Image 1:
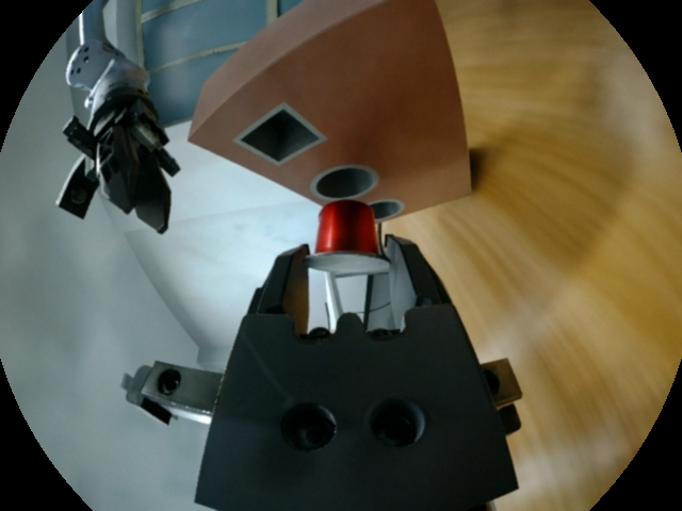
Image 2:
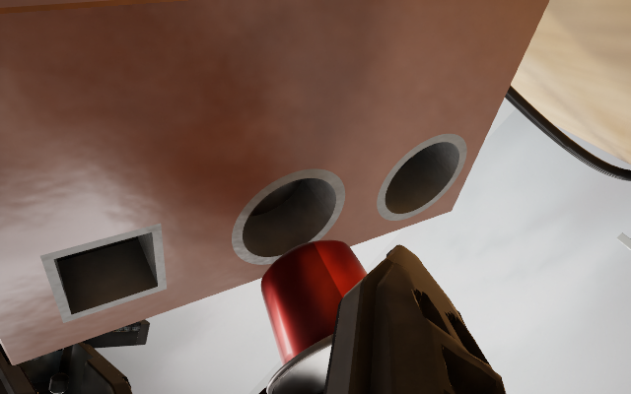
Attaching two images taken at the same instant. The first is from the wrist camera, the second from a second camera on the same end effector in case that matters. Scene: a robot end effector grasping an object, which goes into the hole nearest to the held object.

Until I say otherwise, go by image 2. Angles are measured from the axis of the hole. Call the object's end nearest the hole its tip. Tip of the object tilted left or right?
Right

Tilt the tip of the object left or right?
Left

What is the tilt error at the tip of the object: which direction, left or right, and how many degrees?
Right, 8°

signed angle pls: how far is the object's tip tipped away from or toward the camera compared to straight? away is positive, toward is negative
-5°

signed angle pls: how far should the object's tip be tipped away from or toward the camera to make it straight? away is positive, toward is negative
+5°

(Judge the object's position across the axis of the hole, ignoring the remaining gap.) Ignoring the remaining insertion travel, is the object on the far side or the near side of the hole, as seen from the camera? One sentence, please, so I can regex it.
It is on the near side.

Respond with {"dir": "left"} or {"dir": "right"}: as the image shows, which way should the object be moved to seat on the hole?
{"dir": "right"}
